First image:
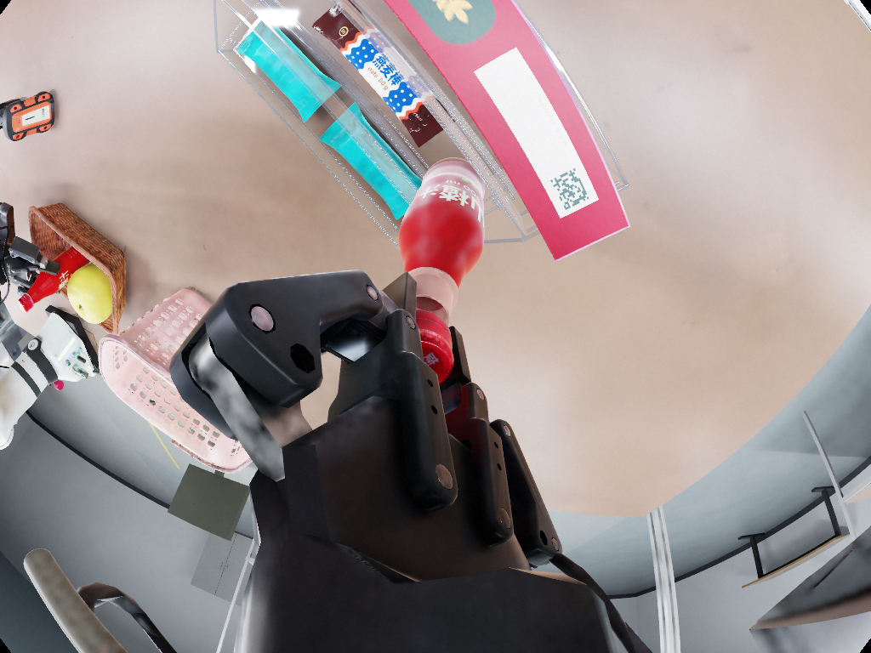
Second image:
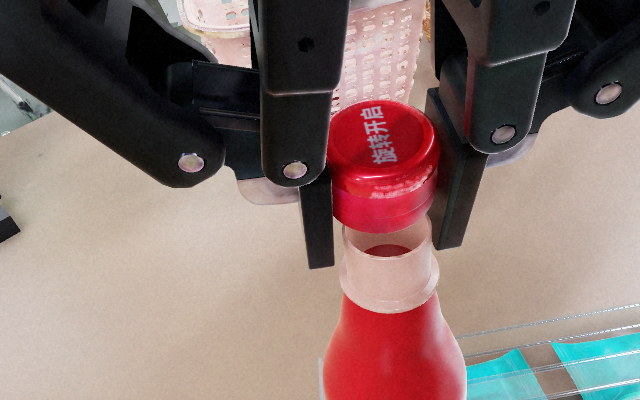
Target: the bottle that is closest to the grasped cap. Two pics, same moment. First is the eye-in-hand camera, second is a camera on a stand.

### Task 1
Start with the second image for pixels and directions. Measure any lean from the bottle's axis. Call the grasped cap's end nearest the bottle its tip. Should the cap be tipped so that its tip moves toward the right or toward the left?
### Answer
Its tip should move toward the right.
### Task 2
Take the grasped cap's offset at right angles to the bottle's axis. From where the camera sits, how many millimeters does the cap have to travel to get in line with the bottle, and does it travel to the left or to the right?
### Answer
2 mm, to the right
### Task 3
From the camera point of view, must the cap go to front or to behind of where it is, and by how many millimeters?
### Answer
To front, 2 mm
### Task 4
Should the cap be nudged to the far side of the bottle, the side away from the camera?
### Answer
No
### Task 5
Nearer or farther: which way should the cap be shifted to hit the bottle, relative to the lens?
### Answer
Nearer
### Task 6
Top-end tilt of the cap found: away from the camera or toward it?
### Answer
The top end is tilted 11° toward the camera.
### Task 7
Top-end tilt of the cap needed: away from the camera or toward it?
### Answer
The top end needs tilting 11° away from the camera.
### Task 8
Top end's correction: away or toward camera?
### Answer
away
